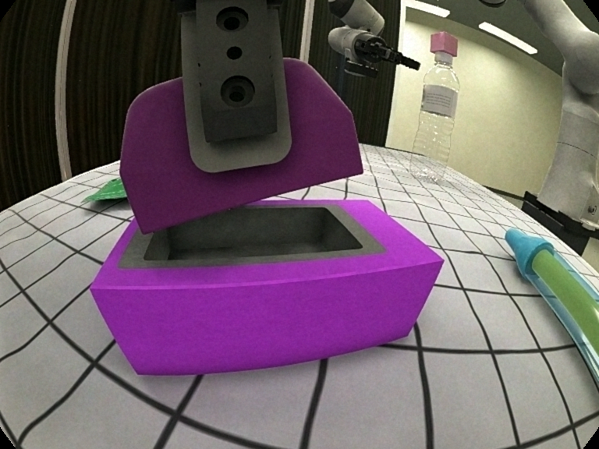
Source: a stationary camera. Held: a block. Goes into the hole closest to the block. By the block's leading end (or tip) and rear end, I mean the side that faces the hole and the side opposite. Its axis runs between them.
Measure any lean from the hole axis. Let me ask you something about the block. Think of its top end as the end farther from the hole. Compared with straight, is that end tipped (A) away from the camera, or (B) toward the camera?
A
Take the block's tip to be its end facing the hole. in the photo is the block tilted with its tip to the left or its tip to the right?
right
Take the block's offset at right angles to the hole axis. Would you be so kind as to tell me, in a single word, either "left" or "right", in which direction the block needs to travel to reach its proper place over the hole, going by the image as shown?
right
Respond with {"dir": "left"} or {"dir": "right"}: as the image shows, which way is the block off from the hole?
{"dir": "left"}
